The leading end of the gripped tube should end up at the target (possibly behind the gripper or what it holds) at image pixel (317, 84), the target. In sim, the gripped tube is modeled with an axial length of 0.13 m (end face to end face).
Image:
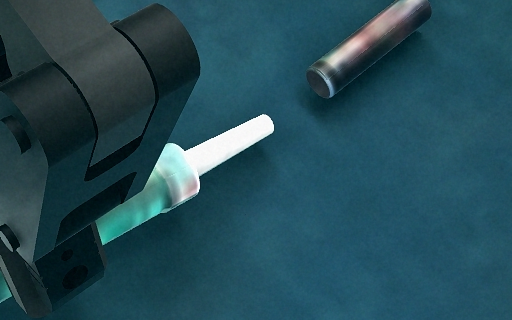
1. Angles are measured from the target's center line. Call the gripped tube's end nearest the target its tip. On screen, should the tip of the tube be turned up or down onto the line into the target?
up

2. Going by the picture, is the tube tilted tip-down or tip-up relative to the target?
tip-down

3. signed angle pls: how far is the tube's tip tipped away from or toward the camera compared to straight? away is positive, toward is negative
+12°

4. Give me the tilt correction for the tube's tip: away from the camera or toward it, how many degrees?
Toward the camera, 12°
